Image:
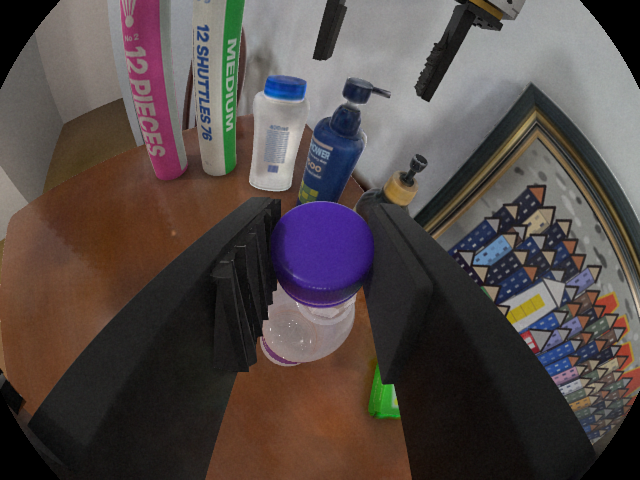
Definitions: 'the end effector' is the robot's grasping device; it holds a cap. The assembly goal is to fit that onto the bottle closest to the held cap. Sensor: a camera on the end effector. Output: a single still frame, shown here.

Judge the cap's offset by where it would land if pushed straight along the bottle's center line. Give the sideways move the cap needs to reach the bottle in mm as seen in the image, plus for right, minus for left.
+12.0 mm
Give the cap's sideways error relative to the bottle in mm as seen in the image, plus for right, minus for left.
-12.0 mm
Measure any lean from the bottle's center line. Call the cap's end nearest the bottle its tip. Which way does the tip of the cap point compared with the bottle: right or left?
Right
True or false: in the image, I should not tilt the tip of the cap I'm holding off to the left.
False
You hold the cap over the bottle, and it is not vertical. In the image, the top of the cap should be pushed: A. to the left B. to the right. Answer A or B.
B
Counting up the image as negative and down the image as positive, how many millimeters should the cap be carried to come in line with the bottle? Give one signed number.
-3.9 mm
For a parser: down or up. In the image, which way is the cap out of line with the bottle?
down
